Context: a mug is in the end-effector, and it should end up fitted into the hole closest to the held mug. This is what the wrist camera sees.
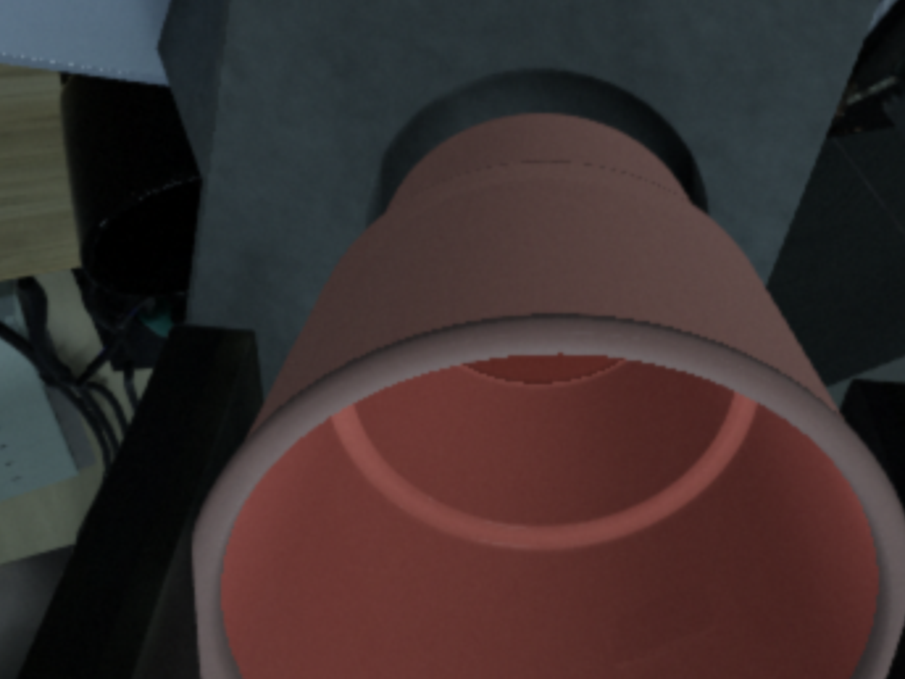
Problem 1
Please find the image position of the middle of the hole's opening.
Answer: [537, 232]
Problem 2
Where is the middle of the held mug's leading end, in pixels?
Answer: [539, 257]
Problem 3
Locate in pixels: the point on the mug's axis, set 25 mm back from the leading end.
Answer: [542, 356]
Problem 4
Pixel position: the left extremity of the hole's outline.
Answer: [366, 234]
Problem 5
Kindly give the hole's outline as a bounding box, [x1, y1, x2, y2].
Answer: [366, 69, 709, 374]
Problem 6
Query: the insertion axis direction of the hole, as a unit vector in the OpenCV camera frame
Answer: [-0.01, -0.41, 0.91]
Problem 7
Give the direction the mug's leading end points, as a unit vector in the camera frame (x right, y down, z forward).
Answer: [-0.02, -0.41, 0.91]
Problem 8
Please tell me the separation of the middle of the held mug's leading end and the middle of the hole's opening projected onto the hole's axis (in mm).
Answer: 2.8
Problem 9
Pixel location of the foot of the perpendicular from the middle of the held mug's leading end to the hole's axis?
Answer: [537, 241]
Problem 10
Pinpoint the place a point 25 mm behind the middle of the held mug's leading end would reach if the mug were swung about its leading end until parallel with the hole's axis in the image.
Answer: [540, 355]
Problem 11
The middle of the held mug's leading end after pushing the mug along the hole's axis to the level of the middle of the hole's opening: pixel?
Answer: [539, 248]
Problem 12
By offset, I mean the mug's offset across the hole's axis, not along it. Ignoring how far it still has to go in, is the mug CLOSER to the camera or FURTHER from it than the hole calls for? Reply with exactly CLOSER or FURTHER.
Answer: FURTHER
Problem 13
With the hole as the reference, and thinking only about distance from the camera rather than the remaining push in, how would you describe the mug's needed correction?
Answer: Closer to the camera
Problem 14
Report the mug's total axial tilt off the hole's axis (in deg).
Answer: 1
